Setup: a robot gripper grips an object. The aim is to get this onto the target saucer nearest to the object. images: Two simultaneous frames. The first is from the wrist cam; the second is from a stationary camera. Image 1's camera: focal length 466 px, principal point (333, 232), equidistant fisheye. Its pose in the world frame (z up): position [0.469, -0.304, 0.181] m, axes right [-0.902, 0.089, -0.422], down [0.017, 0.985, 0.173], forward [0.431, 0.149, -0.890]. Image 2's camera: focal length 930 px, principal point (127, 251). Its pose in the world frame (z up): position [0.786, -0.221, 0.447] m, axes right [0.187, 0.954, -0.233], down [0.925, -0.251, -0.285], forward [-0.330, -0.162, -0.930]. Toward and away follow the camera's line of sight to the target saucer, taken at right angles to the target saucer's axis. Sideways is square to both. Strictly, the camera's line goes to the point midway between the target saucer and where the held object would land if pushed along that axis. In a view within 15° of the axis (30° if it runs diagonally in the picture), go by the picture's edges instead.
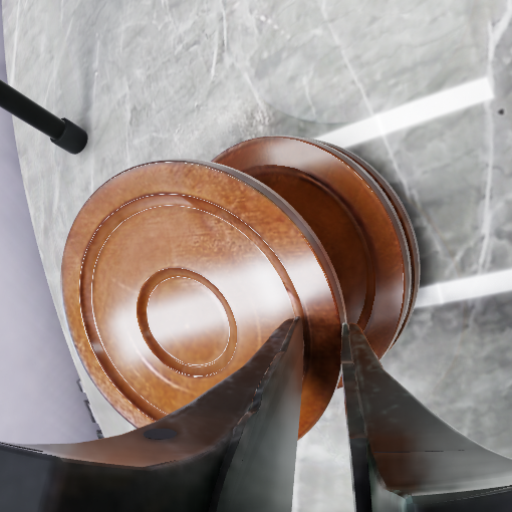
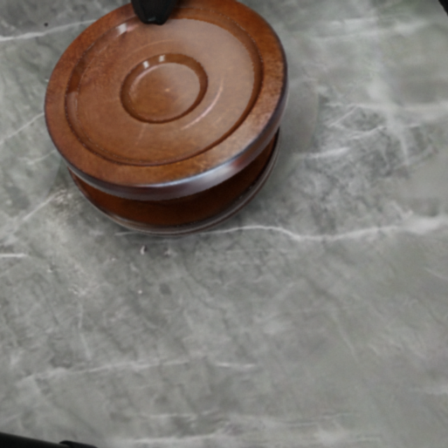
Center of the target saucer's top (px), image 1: (273, 272)
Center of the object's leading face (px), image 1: (194, 316)
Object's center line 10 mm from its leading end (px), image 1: (181, 326)
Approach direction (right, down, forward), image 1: [0.42, -0.17, 0.89]
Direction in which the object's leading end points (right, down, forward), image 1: [0.21, -0.19, 0.96]
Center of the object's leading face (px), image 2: (167, 99)
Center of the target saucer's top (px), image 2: (167, 122)
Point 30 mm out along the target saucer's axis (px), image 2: (155, 96)
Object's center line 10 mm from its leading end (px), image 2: (162, 85)
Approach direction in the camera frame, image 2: [0.23, 0.29, 0.93]
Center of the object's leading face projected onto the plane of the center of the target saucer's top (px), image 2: (183, 135)
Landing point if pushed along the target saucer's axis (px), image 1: (257, 286)

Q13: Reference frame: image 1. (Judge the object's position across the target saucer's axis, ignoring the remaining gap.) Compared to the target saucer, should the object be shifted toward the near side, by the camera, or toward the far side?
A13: Toward the near side, 10.7 mm.

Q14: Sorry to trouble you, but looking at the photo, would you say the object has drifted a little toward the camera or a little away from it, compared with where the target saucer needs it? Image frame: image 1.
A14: away

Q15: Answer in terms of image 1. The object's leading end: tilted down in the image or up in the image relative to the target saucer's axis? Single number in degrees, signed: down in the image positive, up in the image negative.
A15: -6

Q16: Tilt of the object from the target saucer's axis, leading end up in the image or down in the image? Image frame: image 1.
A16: Up

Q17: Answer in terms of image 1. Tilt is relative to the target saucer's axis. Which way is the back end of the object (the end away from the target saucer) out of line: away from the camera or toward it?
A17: Toward it

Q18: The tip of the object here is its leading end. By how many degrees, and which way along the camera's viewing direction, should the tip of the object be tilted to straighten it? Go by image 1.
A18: 11° toward the camera

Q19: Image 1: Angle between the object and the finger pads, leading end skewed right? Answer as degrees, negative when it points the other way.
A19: 11

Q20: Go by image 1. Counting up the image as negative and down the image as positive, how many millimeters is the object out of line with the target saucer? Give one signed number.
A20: +2.2 mm

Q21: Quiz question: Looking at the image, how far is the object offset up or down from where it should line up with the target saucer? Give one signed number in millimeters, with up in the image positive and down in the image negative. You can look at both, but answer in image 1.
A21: -2.2 mm

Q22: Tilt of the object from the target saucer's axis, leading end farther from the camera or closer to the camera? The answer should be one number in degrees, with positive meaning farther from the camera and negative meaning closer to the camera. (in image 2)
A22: -12

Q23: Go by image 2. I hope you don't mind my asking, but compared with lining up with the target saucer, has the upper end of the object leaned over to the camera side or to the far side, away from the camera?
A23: Far side
